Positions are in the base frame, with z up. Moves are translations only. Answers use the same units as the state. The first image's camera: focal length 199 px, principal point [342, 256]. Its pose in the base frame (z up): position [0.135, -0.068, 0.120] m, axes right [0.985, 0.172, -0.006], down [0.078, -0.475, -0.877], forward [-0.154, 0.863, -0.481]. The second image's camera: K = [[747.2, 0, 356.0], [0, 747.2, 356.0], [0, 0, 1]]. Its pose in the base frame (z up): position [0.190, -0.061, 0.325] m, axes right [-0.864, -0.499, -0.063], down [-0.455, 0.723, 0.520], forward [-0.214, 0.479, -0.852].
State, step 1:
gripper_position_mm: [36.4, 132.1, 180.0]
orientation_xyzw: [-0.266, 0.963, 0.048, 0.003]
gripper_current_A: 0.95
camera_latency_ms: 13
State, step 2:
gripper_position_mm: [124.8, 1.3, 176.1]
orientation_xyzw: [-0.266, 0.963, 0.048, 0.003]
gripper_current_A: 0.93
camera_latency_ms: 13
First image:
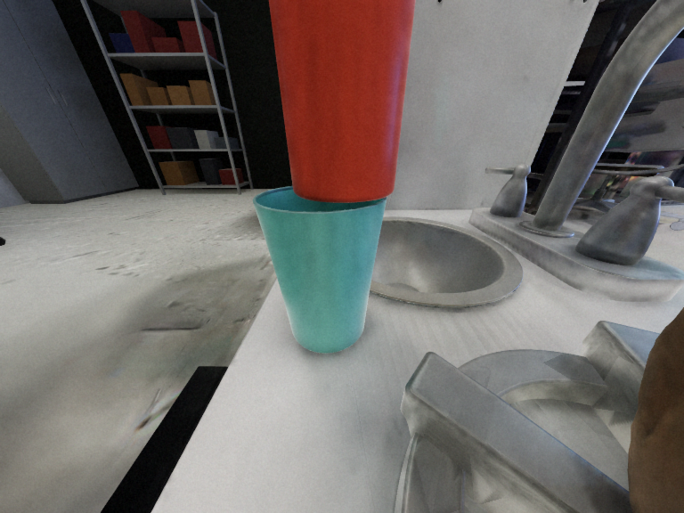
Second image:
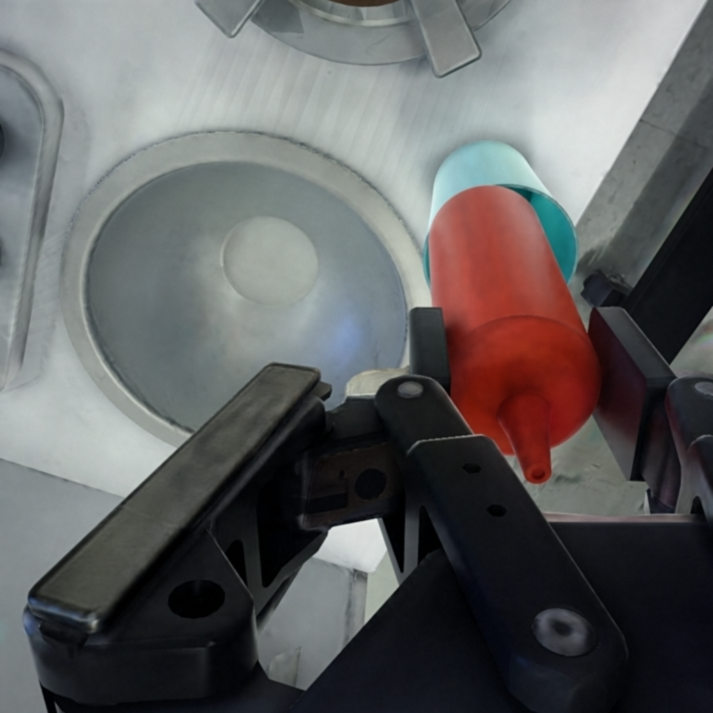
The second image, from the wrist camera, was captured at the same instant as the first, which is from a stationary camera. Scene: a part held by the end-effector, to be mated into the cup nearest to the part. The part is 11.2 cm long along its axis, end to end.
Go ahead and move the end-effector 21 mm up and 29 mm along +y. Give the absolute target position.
[124.8, 30.3, 197.1]
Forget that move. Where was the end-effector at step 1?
[36.4, 132.1, 180.0]
